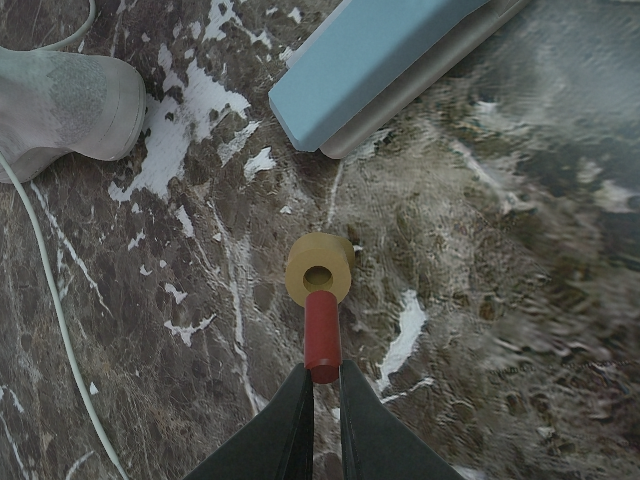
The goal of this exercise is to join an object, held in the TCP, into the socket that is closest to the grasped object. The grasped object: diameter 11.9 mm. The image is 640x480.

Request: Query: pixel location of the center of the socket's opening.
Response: (318, 280)
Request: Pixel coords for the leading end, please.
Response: (321, 300)
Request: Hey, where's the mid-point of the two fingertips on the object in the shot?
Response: (325, 381)
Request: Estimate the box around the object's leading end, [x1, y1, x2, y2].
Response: [304, 288, 337, 311]
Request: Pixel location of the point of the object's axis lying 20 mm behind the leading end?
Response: (322, 343)
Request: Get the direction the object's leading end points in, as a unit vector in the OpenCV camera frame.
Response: [-0.02, -0.58, 0.81]
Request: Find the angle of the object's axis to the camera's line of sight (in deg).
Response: 44
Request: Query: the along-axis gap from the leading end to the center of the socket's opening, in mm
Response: 21.6
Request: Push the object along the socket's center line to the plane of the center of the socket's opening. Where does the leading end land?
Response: (319, 279)
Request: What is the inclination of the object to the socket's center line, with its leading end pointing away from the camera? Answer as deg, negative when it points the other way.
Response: -21
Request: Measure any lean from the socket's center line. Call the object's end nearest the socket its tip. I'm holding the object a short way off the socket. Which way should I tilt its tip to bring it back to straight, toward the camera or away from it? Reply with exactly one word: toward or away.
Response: away
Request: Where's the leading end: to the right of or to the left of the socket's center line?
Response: right
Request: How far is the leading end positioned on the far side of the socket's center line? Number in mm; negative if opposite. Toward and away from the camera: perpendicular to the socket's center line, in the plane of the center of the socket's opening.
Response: -0.2
